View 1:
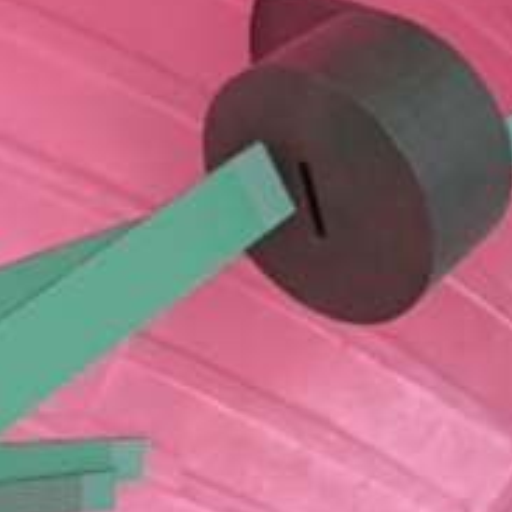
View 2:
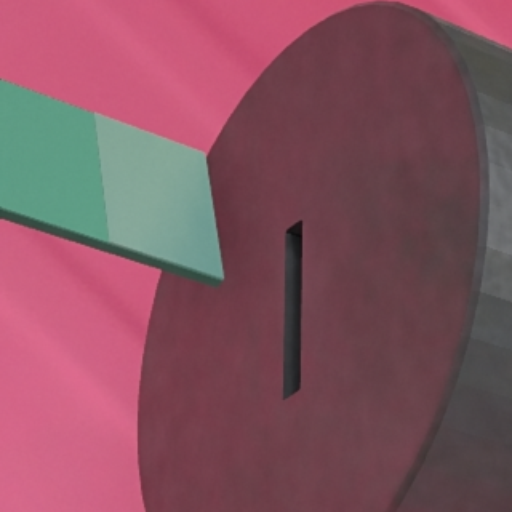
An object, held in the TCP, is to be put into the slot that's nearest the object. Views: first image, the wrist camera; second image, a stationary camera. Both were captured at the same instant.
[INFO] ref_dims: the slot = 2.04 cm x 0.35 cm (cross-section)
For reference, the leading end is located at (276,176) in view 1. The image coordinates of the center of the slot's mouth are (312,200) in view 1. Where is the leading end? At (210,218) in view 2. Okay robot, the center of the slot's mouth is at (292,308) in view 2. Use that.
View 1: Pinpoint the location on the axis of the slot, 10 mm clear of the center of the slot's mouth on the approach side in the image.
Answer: (291,215)
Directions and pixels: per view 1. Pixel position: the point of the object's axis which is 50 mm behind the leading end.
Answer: (153,264)
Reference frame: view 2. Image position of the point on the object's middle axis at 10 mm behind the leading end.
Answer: (124,189)
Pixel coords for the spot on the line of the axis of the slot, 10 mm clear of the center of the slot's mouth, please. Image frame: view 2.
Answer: (208,283)
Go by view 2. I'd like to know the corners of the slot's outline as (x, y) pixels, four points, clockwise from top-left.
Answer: (285,230), (302,218), (300,389), (282,400)
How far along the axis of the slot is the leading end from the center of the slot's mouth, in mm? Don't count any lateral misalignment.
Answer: 8.4 mm
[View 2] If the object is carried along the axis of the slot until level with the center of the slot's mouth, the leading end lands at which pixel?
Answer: (280,241)
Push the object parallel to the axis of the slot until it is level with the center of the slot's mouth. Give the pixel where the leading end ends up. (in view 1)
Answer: (294,163)
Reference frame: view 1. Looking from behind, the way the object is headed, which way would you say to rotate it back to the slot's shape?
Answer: Clockwise.
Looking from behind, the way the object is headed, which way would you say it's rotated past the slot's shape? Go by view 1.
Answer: Counterclockwise.
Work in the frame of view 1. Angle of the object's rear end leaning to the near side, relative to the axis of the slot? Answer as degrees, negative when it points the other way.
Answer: 1
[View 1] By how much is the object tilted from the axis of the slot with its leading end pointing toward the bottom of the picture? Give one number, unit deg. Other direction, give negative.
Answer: 0
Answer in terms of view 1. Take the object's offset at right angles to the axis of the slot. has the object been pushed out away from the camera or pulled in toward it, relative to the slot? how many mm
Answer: pulled in toward the camera, 2.6 mm
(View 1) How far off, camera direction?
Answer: 2.6 mm too close to the camera.
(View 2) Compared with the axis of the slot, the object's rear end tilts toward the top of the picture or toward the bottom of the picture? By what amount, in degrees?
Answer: Up, 1 degree
